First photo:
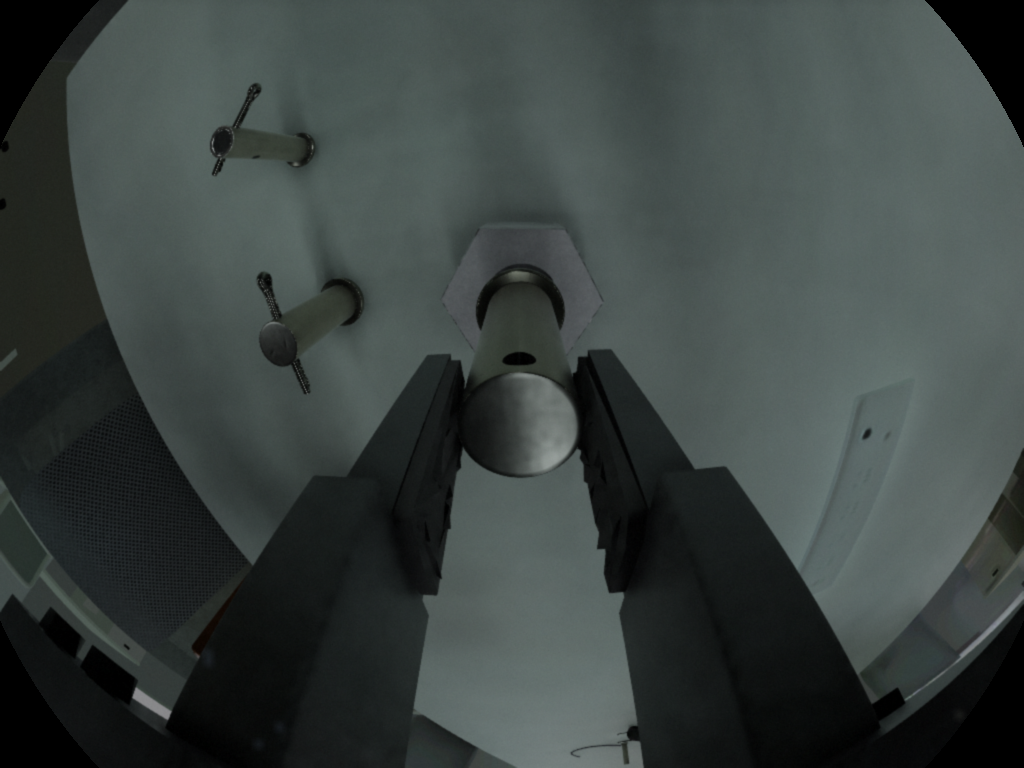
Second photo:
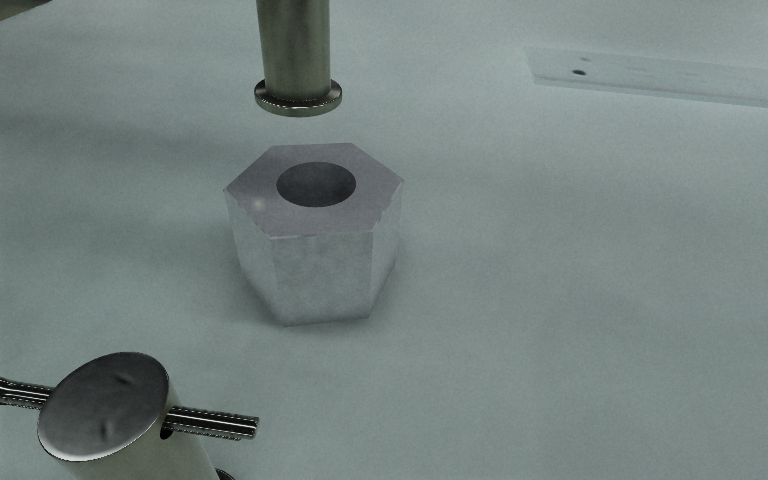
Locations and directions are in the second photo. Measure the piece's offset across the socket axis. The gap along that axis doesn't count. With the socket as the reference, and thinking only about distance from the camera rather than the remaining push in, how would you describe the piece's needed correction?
Closer to the camera

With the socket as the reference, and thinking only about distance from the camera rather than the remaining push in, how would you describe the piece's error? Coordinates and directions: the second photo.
Further from the camera than the target

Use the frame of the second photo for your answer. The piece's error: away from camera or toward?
Away from the camera.

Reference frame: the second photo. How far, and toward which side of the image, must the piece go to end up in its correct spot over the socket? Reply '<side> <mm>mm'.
right 3.9mm

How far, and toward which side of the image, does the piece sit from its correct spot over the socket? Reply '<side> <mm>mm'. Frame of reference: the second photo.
left 3.9mm
